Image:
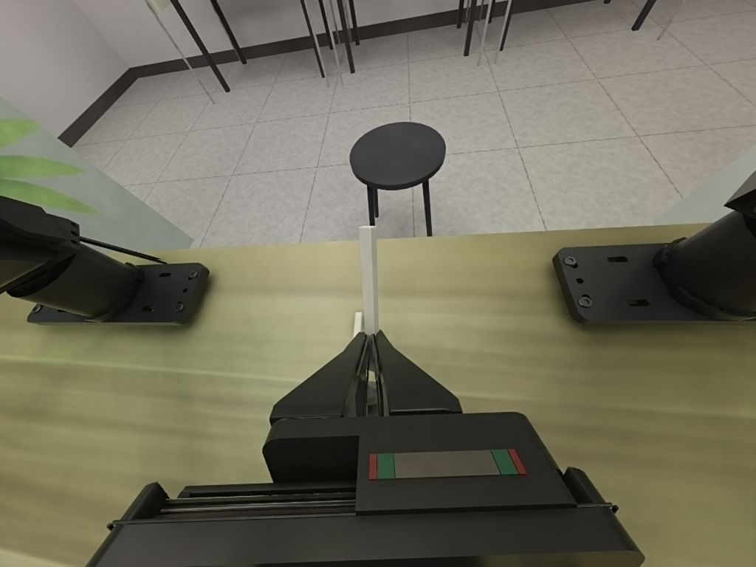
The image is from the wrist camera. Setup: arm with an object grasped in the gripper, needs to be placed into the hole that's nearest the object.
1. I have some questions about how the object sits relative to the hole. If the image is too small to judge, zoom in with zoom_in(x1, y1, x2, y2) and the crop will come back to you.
zoom_in(340, 330, 440, 430)
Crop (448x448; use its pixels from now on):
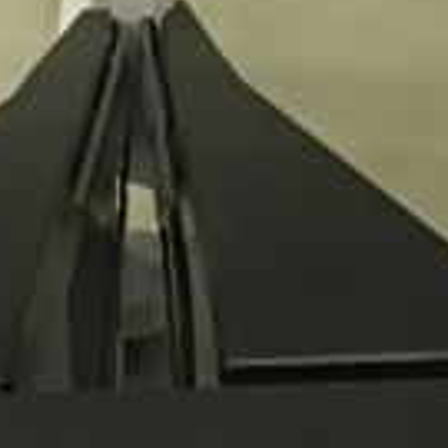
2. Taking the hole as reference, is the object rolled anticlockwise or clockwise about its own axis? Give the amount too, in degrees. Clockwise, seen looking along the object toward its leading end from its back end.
Unclear from this view: somewhere between 5° clockwise and 23° anticlockwise. I'd look again from closer, or from another side.
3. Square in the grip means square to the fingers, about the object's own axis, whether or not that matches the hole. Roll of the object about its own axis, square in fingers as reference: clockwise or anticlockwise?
Clockwise
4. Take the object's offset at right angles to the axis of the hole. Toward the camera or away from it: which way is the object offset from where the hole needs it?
Away
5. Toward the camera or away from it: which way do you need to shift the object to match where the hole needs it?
Toward
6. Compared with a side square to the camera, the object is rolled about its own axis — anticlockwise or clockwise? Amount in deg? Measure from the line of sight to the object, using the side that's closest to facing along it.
Hard to tell from this view: probably between 44° clockwise and 16° clockwise. A closer look or another angle would help.
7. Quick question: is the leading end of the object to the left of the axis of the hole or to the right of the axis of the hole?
Right
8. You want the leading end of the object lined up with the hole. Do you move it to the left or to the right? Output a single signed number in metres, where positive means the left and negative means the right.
0.0047
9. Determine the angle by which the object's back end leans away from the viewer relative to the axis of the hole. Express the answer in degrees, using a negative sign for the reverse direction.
-13
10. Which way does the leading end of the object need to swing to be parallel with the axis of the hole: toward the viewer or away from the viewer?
Toward
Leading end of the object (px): [149, 174]
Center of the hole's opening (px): [119, 279]
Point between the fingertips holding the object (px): [143, 55]
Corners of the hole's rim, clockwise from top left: [56, 279], [122, 246], [182, 279], [115, 317]
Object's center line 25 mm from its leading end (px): [142, 15]
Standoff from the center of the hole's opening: 0.0105 m
